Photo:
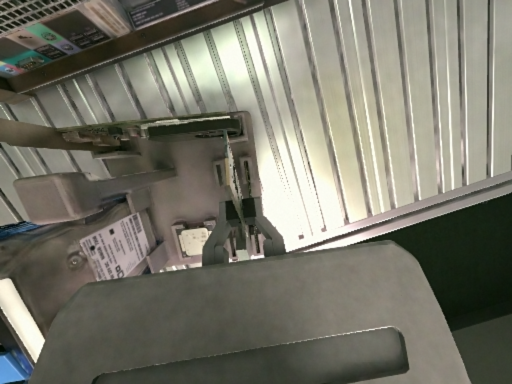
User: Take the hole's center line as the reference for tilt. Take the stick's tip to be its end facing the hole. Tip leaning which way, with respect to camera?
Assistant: Away from the camera.
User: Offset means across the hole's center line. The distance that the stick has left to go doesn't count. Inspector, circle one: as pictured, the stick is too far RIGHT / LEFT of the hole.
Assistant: Right
